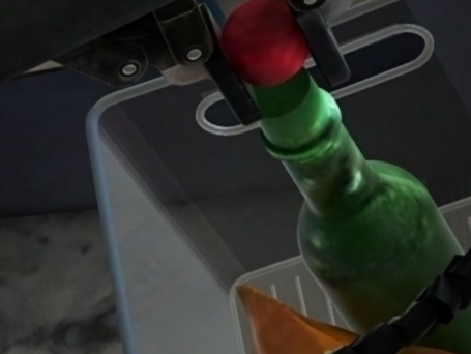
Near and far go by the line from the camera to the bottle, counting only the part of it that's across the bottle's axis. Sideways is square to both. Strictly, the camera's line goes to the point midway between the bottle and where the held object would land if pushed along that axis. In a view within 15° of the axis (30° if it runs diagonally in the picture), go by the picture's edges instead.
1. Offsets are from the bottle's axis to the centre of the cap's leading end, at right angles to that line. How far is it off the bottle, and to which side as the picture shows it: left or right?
4.6 mm to the right
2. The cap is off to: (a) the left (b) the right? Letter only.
b
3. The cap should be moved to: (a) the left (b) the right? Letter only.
a
